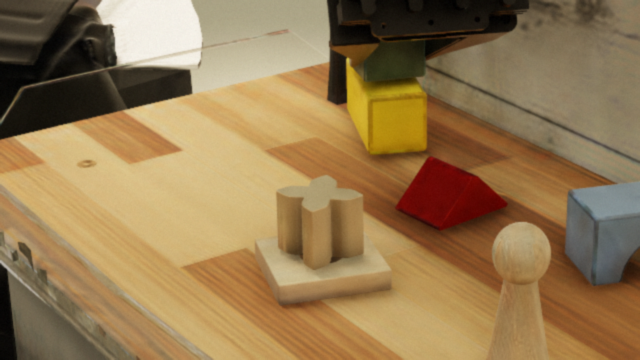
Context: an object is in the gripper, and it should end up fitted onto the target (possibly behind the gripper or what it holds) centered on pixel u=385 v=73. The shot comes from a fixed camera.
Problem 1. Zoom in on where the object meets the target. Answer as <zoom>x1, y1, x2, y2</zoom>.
<zoom>310, 0, 490, 180</zoom>
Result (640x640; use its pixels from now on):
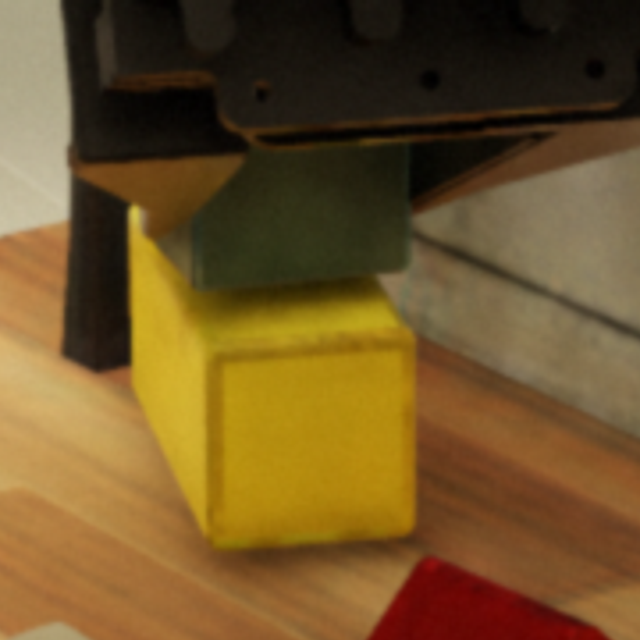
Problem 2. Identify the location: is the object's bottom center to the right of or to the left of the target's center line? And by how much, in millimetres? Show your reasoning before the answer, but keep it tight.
Bottom at [273, 253], target at [267, 261]
Gap along the axis ≈ 2.0 mm
Pushed straight on, it lands at [273, 266]
Its miss has a component of 6.3 px right
Scale that way ≈ 7.48 px/mm
Offset = 6.3 / 7.48 = 0.8 mm
Final answer: right, 0.8 mm
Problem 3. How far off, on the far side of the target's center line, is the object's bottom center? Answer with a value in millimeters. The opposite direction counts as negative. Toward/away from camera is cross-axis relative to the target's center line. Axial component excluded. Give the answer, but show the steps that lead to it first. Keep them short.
Bottom at [273, 253], target at [267, 261]
Gap along the axis ≈ 2.0 mm
Pushed straight on, it lands at [273, 266]
Its miss has a component of 5.4 px to the near side
Scale that way ≈ 2.54 px/mm
Offset = 5.4 / 2.54 = 2.1 mm
Final answer: -2.1
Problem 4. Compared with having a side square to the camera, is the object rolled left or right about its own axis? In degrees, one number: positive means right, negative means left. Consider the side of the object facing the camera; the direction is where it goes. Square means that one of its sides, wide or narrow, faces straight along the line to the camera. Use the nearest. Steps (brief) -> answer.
Across its bottom, its midline runs from [165, 263] to [381, 242]
Square to the camera, that would run from [161, 254] to [386, 251]
So it's rolled about 15° right
Final answer: 15
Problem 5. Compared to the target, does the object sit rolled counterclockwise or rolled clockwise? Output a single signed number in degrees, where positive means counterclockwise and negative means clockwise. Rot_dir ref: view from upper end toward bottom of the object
5
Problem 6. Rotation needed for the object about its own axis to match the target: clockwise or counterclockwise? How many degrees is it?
clockwise, 5 degrees
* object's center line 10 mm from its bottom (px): [272, 181]
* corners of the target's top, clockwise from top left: [128, 197], [323, 183], [416, 330], [206, 346]
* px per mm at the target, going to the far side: 2.5
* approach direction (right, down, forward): [0.02, 0.92, 0.40]
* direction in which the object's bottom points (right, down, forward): [0.03, 0.93, 0.36]
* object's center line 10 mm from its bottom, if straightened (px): [273, 181]
